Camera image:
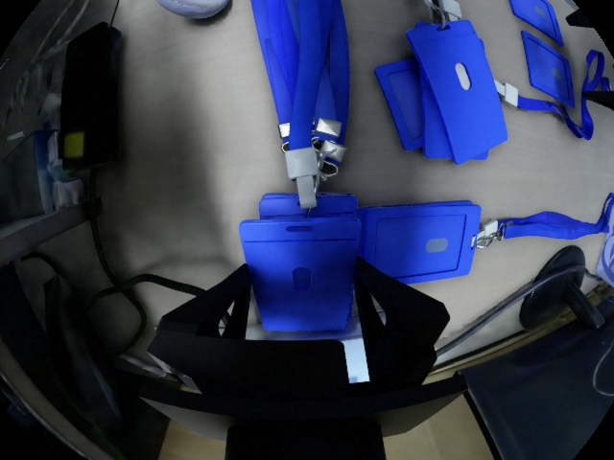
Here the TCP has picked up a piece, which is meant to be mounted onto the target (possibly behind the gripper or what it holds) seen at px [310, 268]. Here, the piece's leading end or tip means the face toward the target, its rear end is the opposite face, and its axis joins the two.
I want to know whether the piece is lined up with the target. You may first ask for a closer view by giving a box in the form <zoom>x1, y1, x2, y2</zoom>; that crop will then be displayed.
<zoom>170, 90, 470, 390</zoom>
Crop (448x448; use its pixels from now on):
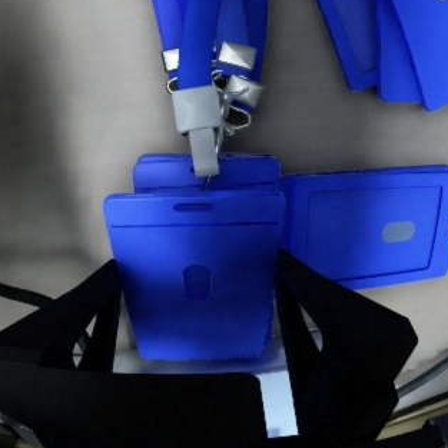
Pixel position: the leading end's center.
(197,291)
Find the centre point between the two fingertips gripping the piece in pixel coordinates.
(196,265)
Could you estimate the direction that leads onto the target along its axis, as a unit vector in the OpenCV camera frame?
[-0.02, -0.32, 0.95]
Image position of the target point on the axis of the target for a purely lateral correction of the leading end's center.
(211,285)
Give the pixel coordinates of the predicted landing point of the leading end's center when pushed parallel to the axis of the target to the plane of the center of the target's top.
(197,271)
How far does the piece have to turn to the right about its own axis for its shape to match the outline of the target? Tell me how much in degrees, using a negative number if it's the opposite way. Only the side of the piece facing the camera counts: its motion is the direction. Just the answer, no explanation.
-1
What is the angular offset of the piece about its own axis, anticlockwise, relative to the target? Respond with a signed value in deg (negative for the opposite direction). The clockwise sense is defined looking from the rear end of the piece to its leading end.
-1
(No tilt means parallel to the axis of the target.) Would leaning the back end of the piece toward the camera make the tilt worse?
No
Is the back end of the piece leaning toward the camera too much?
No
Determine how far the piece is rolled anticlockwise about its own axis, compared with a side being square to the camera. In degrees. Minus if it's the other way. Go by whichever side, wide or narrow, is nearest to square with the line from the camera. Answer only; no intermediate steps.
2
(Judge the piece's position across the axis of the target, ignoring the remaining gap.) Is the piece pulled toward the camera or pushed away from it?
pushed
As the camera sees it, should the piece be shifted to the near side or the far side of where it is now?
the near side
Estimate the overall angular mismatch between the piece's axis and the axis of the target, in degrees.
17°
